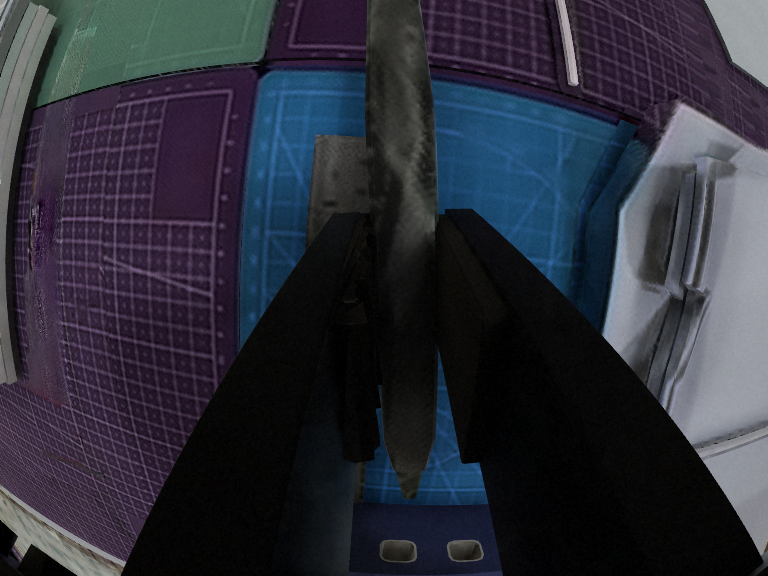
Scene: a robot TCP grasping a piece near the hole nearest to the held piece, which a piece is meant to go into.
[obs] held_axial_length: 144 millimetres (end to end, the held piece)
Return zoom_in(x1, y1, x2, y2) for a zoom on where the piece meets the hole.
zoom_in(290, 346, 520, 576)
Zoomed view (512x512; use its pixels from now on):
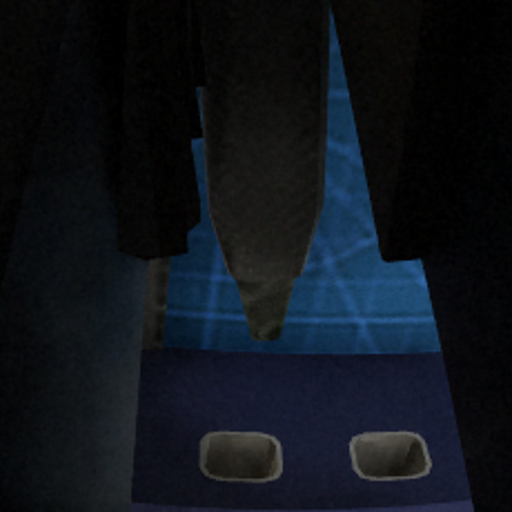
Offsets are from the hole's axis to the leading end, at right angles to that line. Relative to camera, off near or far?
Near
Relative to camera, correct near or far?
Far
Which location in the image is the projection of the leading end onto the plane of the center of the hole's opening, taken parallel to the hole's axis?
(241, 464)
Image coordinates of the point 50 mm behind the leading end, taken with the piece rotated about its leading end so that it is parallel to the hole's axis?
(316, 24)
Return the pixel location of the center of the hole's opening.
(241, 456)
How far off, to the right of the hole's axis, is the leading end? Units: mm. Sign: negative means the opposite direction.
0.3
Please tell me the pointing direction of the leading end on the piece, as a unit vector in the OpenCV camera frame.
[0.05, 0.96, 0.29]
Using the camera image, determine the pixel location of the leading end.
(266, 339)
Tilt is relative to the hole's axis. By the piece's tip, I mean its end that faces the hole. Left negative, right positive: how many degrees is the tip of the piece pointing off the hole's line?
6°
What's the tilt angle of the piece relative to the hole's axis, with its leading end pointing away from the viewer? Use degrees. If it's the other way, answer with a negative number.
9
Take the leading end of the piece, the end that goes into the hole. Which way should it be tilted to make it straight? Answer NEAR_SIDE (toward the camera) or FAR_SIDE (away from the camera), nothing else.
NEAR_SIDE
